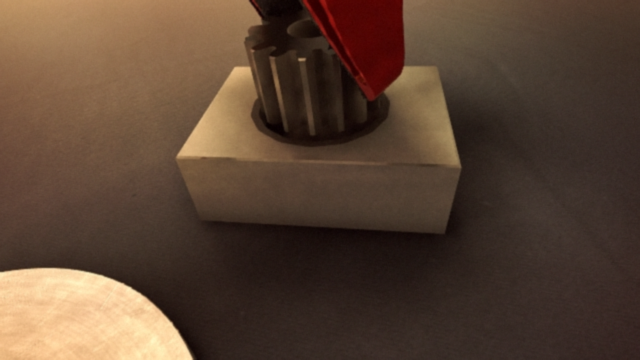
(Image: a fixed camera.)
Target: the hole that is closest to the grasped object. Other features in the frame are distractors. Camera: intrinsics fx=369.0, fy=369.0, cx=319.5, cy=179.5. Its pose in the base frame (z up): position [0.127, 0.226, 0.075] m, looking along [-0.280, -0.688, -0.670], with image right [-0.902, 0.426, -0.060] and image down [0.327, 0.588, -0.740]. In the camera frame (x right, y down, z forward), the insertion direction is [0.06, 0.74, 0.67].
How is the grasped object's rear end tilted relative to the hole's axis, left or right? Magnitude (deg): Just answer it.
2.6° left
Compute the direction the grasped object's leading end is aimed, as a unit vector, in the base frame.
[-0.05, -0.01, -1.00]
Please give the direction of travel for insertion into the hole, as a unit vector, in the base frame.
[0.00, 0.00, -1.00]
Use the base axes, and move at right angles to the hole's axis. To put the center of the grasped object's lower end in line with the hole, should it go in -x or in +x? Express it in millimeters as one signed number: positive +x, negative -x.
-0.3
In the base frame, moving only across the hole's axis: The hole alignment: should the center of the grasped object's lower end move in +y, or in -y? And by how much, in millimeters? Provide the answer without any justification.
2.0 mm -y
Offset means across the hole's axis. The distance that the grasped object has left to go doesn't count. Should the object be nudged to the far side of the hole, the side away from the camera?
Yes
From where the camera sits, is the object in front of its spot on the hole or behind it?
in front
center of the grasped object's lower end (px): [321, 99]
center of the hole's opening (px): [320, 104]
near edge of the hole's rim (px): [322, 141]
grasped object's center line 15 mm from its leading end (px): [316, 59]
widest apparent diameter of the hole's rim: 122 px
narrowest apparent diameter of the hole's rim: 64 px
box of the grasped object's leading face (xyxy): [261, 70, 382, 136]
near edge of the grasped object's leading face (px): [323, 135]
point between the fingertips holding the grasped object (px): [327, 71]
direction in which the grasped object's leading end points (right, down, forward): [0.10, 0.72, 0.69]
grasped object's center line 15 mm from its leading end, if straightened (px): [318, 58]
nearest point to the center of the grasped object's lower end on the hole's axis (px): [319, 96]
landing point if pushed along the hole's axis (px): [321, 107]
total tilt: 2.9°
